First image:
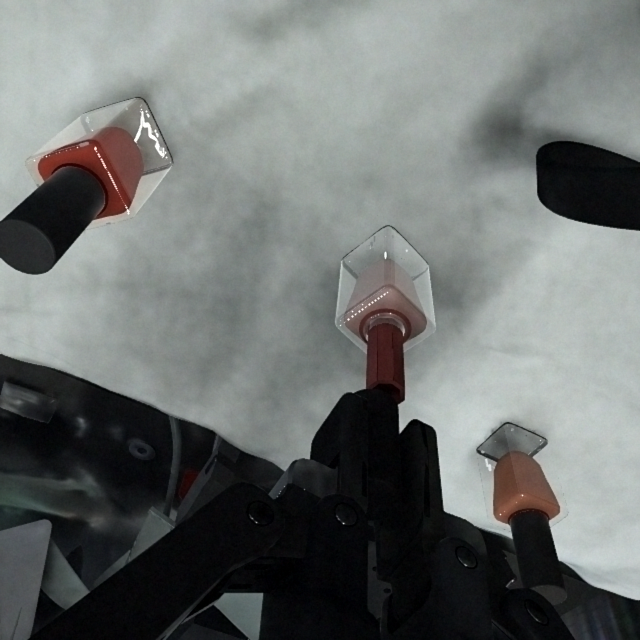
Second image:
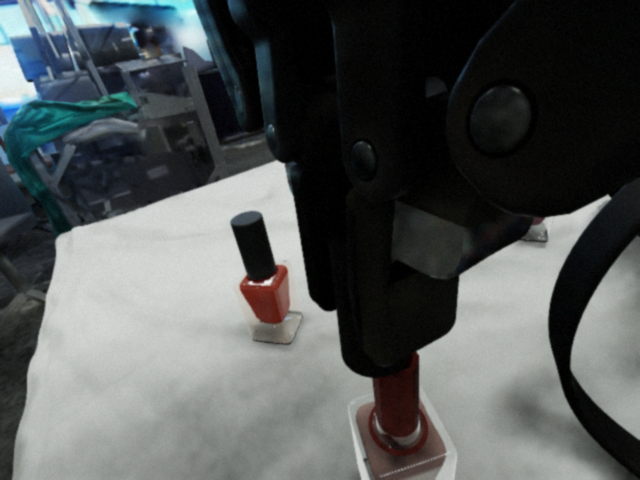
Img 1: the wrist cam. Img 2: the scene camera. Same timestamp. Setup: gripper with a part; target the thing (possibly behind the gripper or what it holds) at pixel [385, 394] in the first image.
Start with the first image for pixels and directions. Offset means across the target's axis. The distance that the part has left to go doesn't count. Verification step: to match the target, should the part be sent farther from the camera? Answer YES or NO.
NO
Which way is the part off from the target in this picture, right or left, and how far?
Left, 4.4 mm
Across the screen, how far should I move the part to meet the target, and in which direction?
4.4 mm to the right
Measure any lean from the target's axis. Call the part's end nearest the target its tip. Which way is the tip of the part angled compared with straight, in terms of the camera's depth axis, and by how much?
Away from the camera, 4°
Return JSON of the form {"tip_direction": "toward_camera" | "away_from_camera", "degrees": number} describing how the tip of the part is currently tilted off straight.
{"tip_direction": "away_from_camera", "degrees": 4}
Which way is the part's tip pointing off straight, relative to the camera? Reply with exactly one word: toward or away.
away
